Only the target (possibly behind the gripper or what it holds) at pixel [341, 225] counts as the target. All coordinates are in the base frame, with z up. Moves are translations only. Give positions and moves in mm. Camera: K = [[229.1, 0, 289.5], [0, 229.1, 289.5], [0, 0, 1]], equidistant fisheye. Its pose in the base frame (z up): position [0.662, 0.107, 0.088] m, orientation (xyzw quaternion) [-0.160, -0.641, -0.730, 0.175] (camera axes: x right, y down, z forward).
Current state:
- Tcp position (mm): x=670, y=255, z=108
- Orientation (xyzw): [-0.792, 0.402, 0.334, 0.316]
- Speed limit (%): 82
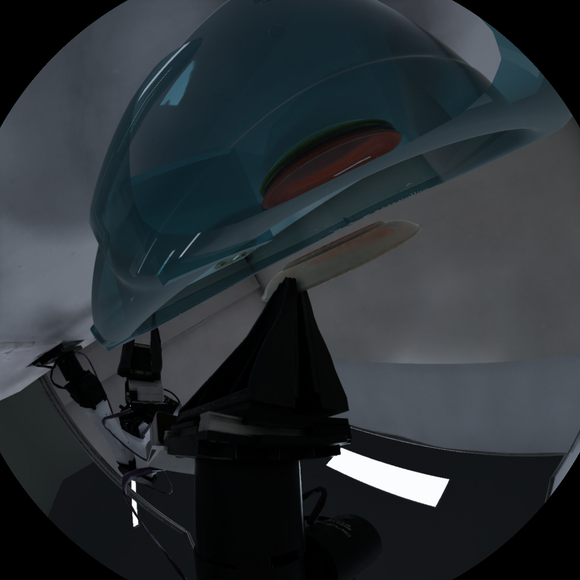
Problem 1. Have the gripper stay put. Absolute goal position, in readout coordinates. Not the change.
x=670, y=255, z=108
